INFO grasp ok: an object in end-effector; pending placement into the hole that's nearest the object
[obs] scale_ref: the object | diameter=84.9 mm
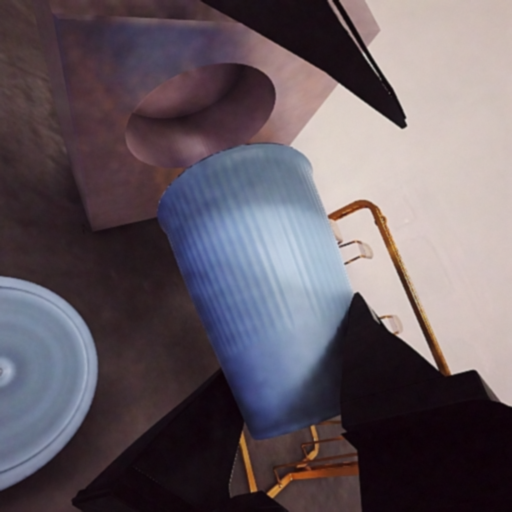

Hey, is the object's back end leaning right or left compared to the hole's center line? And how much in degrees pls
left, 1 degree

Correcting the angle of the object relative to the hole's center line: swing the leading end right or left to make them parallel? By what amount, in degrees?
left, 1 degree

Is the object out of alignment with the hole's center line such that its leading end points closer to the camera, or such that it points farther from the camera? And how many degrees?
farther, 14 degrees

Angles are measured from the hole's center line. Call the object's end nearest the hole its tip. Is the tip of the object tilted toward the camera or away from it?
away

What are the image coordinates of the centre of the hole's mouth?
(204, 125)

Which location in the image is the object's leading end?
(237, 201)

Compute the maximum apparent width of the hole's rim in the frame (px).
158 px

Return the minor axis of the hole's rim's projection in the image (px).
92 px

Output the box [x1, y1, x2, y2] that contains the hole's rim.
[125, 63, 275, 168]

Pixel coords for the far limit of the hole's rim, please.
(218, 158)

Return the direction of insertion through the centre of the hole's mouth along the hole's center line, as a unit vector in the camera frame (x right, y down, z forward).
[-0.38, -0.92, 0.14]

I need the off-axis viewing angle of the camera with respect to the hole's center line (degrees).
58 degrees

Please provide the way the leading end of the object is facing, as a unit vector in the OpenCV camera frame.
[-0.33, -0.87, 0.37]

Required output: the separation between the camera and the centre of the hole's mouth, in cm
19.8 cm

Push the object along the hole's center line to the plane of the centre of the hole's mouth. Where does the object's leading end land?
(206, 124)
